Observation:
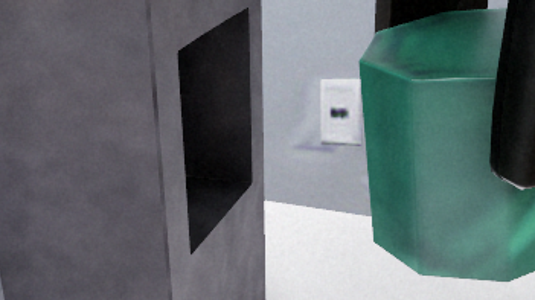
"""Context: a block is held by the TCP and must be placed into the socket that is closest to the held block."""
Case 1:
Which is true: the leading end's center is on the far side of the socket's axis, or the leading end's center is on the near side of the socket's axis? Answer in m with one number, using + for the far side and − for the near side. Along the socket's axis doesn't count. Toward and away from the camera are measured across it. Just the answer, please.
0.0032
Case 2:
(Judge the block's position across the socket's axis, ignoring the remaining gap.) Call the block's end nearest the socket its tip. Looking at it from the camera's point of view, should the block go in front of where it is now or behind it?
front
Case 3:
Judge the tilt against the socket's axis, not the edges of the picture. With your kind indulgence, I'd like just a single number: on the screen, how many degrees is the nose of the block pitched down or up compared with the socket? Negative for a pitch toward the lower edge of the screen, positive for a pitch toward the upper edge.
-5°
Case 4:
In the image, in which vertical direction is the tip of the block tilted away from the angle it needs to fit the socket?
Down
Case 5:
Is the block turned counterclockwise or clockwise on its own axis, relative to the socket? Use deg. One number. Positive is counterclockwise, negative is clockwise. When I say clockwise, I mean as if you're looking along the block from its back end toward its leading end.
6
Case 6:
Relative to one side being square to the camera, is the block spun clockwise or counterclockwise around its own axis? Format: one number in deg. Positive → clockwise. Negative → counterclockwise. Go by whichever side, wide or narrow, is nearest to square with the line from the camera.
-26
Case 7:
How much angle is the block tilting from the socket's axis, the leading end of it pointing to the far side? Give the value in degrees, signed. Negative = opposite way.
3
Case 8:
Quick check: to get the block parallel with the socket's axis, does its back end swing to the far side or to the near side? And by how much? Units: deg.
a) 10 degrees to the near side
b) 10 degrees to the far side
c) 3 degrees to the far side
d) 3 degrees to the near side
c
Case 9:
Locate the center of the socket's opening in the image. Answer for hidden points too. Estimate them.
(220, 126)
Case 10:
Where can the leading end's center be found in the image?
(374, 140)
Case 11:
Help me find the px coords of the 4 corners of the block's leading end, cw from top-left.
(377, 29), (388, 204), (371, 247), (356, 61)
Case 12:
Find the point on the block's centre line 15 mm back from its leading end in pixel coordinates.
(452, 140)
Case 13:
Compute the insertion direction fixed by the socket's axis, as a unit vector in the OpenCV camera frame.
[-0.90, -0.12, 0.41]
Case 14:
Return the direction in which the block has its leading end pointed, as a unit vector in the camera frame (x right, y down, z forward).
[-0.88, -0.05, 0.47]
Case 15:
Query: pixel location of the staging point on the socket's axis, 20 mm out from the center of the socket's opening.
(311, 133)
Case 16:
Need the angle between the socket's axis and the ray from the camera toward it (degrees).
70
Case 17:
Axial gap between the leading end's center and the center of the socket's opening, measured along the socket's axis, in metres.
0.0322 m
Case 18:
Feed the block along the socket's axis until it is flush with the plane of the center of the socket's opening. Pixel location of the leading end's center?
(225, 128)
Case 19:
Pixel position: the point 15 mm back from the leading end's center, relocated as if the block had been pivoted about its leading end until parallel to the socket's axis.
(452, 146)
